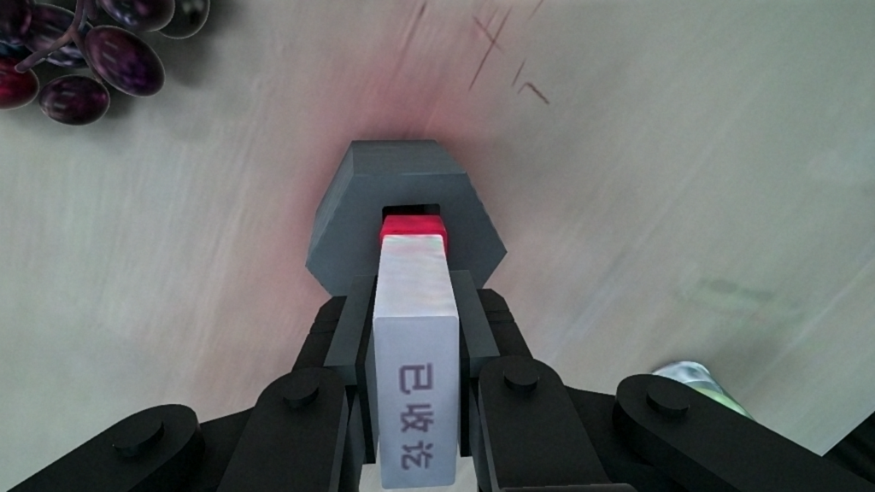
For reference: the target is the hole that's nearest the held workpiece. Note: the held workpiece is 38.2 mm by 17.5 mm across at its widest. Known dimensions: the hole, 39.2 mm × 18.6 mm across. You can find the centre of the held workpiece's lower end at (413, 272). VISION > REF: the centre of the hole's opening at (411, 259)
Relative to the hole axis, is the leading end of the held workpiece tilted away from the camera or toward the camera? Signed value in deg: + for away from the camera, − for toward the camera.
12

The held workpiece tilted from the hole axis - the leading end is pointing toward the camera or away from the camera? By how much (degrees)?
12 degrees away

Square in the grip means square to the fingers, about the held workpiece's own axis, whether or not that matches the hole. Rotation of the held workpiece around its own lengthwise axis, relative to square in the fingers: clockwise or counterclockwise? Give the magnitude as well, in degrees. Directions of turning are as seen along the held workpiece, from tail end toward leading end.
2 degrees clockwise

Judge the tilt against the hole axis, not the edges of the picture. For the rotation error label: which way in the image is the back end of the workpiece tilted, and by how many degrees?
Left, 5°

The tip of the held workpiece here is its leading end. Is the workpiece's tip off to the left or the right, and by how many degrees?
The right, 5°
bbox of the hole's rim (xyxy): [381, 203, 440, 310]
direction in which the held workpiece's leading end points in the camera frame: [-0.07, -0.27, 0.96]
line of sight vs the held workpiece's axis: 20 degrees
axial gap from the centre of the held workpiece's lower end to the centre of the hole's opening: 5.0 mm
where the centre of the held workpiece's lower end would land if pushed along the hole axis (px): (411, 265)
